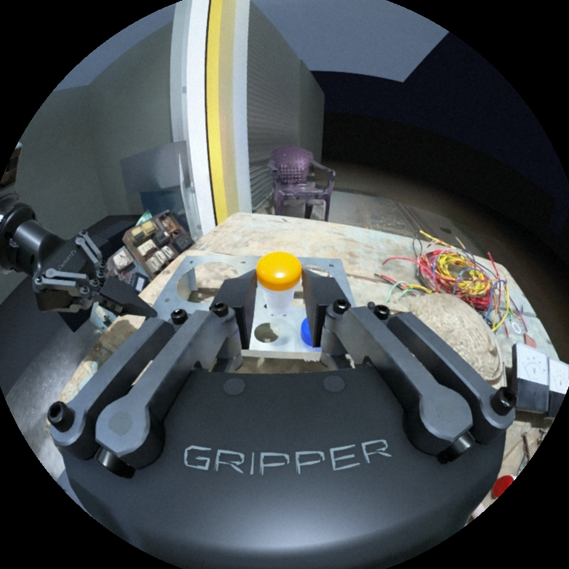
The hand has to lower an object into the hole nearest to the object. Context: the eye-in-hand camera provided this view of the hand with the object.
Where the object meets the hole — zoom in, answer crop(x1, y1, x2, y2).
crop(220, 250, 360, 390)
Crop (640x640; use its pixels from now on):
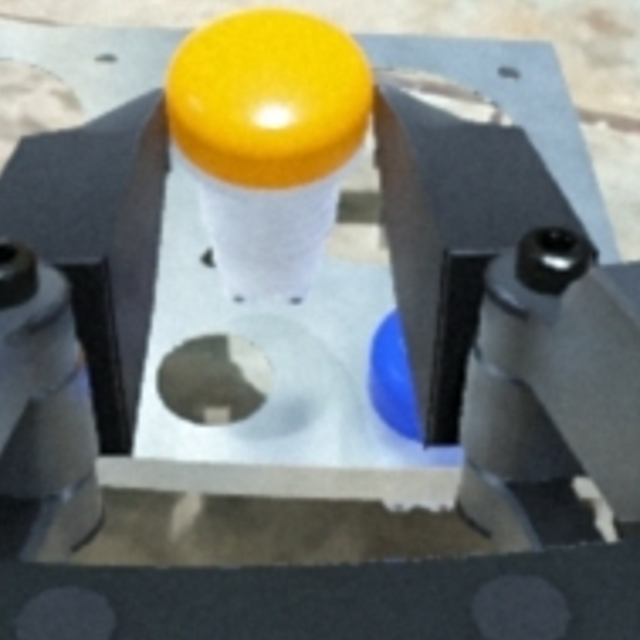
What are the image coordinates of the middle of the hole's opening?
(213, 377)
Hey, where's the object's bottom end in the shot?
(268, 280)
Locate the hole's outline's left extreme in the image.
(153, 379)
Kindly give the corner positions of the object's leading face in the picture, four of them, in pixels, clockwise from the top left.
(229, 251), (309, 253), (309, 310), (225, 308)
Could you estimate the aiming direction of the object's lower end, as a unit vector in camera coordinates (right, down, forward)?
[-0.02, 0.66, 0.76]
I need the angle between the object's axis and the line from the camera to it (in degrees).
34
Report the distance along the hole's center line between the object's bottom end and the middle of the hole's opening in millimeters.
20.2 mm
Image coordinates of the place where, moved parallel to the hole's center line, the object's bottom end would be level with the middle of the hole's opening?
(268, 355)
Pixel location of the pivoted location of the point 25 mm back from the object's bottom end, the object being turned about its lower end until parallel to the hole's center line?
(267, 166)
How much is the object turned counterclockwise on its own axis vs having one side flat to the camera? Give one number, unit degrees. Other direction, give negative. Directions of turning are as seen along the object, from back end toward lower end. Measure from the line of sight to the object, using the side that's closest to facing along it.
-2
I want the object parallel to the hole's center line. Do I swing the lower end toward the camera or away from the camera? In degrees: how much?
9° toward
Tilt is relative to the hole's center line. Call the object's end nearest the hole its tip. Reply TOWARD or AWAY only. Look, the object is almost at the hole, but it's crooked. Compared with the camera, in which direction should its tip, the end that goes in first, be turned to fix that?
TOWARD
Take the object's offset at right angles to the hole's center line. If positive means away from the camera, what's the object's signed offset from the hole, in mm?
+4.7 mm
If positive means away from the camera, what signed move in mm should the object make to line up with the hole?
-4.7 mm
